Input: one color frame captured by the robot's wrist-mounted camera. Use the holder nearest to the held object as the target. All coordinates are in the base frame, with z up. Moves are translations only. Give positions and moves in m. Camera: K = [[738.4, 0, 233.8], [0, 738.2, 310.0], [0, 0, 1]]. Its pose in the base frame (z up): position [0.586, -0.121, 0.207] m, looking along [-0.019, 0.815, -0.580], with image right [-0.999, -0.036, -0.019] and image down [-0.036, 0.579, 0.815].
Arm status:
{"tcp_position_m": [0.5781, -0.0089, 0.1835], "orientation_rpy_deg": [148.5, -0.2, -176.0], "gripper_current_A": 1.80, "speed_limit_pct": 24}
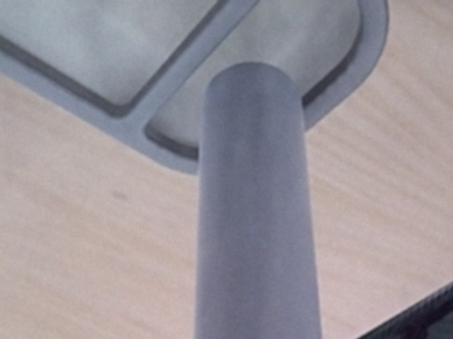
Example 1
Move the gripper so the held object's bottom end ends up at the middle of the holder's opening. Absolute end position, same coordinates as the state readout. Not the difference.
[0.5766, -0.0110, 0.1796]
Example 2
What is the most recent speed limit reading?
24%
